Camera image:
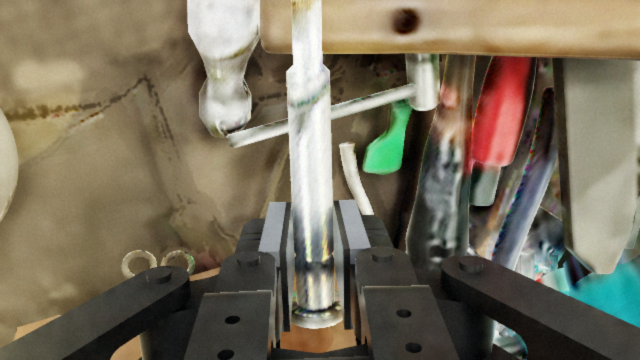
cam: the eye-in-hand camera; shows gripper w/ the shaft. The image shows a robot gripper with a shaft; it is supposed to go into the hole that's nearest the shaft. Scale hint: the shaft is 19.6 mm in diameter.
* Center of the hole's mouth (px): [295, 339]
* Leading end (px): [316, 313]
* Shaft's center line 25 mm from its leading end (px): [313, 240]
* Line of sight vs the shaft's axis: 59 degrees
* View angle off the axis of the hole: 55 degrees
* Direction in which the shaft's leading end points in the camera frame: [0.03, 0.96, 0.28]
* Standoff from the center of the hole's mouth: 4.0 mm
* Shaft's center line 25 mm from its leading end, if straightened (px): [305, 242]
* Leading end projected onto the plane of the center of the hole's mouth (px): [317, 324]
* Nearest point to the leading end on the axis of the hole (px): [293, 328]
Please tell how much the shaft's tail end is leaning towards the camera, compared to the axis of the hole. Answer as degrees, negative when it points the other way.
-2
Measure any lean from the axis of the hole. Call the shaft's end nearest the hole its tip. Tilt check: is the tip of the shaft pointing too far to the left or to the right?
left
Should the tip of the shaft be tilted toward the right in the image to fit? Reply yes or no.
yes
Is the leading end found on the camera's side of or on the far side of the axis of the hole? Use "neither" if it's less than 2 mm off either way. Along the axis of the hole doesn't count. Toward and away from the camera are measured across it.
Far side
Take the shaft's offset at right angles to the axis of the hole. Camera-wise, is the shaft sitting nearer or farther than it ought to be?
farther
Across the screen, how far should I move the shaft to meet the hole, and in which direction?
7.5 mm to the left
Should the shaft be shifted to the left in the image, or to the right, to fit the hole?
It should be shifted to the left.
